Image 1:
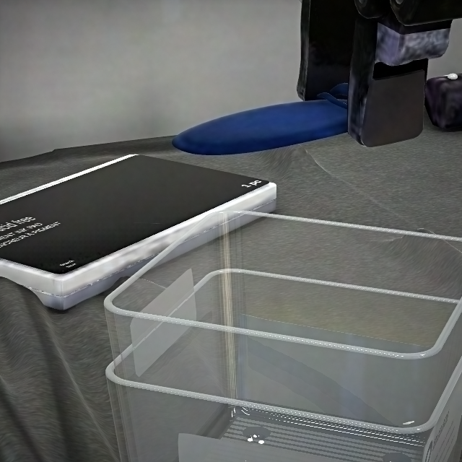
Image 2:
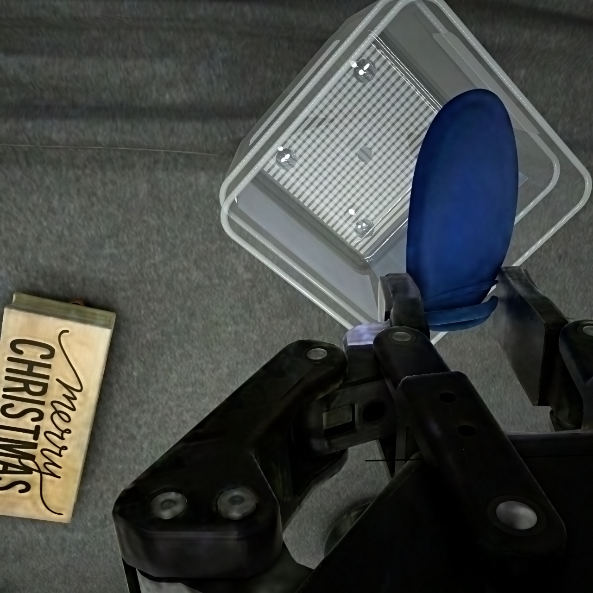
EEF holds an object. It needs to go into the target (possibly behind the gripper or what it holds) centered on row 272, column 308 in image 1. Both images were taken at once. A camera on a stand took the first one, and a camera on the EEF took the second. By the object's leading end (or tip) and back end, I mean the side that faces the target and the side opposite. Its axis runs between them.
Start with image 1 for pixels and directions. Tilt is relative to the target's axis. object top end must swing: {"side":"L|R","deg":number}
{"side":"R","deg":3}
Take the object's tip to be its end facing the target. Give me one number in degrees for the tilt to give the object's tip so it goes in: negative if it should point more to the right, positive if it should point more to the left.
+3°
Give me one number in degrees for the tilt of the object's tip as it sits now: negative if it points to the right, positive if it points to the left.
-3°
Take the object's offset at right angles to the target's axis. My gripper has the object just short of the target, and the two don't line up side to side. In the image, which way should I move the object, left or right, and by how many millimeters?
Right, 10 mm
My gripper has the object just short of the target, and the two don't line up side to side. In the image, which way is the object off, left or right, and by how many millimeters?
Left, 10 mm
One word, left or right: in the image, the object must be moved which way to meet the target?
right
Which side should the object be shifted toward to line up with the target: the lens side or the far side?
the far side
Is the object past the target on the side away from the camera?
No
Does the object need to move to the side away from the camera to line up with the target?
Yes
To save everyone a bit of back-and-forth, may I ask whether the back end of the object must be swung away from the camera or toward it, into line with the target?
Away
